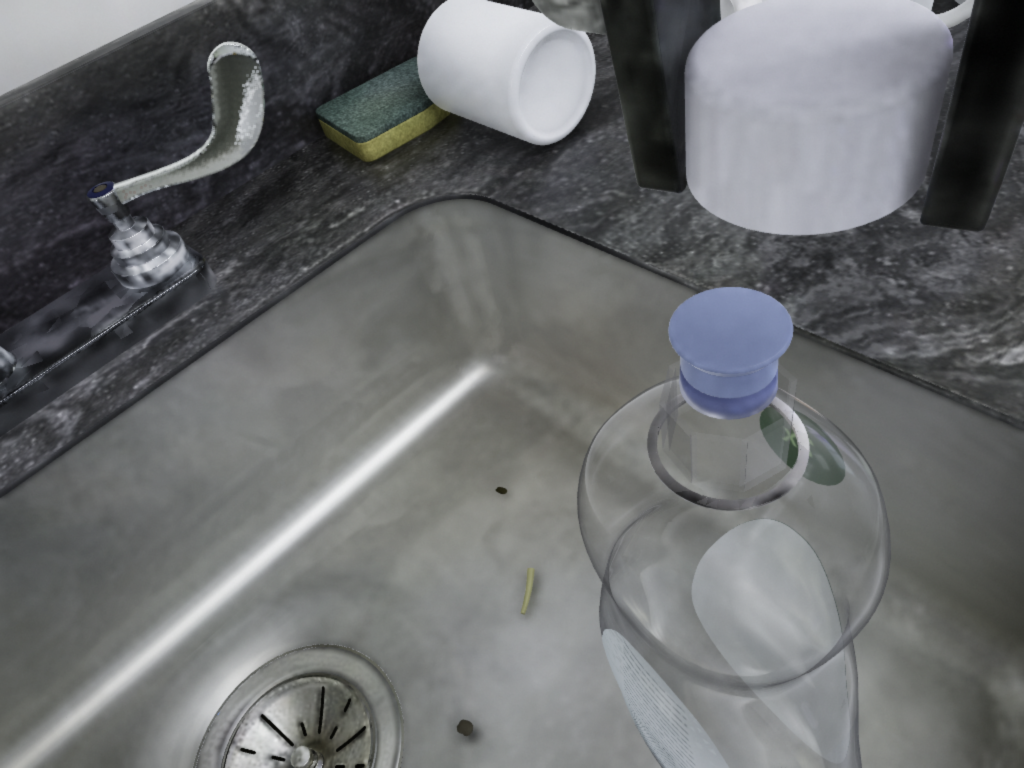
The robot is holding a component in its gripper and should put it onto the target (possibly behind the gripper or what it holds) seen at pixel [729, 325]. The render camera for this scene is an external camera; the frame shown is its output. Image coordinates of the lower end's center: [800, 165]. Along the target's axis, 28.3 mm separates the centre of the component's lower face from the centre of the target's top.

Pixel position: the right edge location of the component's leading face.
[926, 160]

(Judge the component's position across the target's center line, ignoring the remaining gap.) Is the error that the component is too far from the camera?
Yes

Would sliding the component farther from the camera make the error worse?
Yes

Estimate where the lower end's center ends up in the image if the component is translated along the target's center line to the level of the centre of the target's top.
[785, 309]

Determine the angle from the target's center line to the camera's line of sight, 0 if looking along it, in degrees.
46

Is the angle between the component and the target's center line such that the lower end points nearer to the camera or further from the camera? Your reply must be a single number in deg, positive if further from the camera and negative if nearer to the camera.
1

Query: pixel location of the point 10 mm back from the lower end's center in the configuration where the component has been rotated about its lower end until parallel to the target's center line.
[807, 99]

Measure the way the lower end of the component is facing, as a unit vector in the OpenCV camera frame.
[0.21, 0.64, 0.74]

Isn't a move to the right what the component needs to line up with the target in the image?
No

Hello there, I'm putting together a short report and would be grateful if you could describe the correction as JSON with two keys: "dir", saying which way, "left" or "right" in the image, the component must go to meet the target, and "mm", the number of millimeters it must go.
{"dir": "left", "mm": 9}
